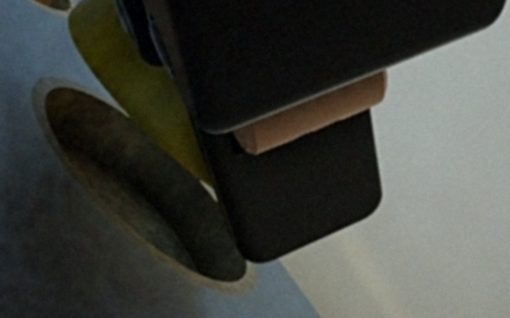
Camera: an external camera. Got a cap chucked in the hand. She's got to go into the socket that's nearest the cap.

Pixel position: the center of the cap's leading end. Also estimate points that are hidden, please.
[172, 115]

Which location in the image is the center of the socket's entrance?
[152, 181]

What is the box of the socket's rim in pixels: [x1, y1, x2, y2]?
[44, 87, 246, 282]

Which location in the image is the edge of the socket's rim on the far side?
[175, 155]

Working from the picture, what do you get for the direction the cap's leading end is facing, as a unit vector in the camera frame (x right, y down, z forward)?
[-0.73, 0.69, 0.04]

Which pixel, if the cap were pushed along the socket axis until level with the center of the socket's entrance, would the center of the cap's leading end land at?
[117, 169]

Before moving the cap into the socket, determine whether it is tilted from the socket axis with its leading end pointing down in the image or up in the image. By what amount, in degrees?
0°

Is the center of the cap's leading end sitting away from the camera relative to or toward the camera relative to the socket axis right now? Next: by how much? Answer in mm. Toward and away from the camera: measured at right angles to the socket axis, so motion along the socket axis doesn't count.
Toward, 7.5 mm

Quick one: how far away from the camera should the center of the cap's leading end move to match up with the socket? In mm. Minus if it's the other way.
+7.5

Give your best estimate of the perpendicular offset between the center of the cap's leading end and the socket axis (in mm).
9.2 mm
